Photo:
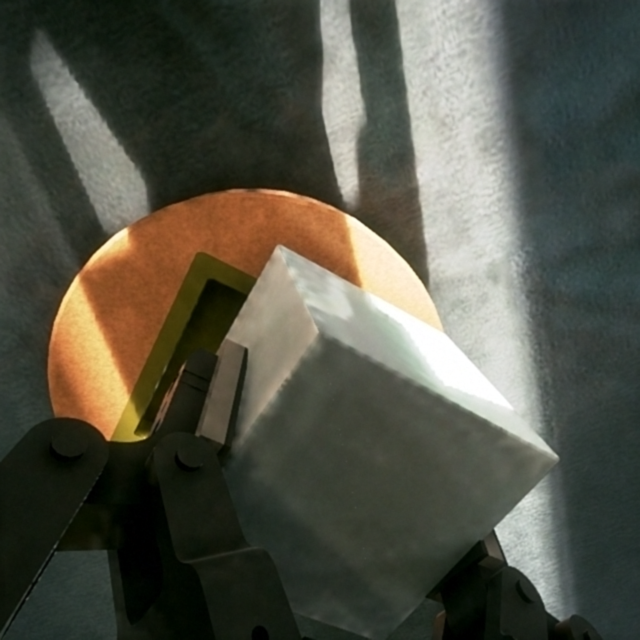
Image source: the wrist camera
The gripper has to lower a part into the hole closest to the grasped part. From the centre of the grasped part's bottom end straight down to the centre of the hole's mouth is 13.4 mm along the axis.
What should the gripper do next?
Swing the part's back end 4° nearer to the camera, pivoting on its leading end. Move the part 0.0230 m to the left and 0.0184 m further from the camera. Then slide it straight in.
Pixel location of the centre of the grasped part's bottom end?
(315, 370)
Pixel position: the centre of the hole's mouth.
(255, 397)
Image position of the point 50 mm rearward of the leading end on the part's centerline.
(332, 464)
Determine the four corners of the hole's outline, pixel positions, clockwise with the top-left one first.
(208, 275), (379, 359), (293, 497), (133, 434)
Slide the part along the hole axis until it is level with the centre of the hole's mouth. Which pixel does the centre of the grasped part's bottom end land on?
(313, 355)
